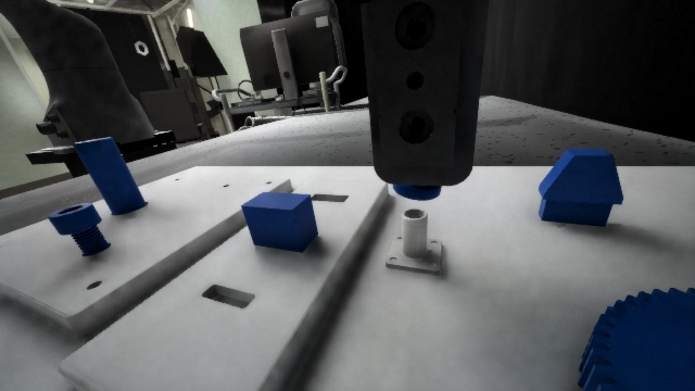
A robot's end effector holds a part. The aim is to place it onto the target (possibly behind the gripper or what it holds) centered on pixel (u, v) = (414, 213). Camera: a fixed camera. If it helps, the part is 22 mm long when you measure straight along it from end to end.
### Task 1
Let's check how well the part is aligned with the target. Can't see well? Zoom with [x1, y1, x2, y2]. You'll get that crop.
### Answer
[360, 150, 470, 260]
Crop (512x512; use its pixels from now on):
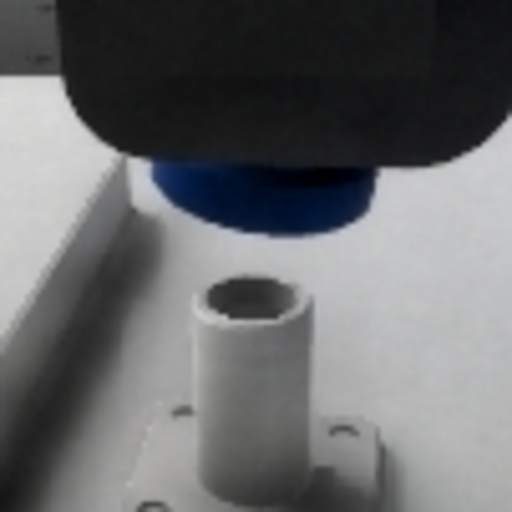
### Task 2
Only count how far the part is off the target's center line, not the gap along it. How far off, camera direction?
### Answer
4 mm too close to the camera.
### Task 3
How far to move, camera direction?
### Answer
4 mm away from the camera.
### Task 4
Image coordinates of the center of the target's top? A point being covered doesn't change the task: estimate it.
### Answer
[251, 297]
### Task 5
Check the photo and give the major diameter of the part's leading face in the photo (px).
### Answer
223 px
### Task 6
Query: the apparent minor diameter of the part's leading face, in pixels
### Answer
90 px
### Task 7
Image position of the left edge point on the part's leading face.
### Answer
[148, 174]
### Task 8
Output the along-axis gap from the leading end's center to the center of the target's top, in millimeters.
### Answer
10 mm
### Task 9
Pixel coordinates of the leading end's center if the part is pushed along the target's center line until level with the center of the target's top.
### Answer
[258, 326]
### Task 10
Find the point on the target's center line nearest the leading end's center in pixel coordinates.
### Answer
[249, 165]
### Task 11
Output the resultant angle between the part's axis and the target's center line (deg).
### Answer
9°
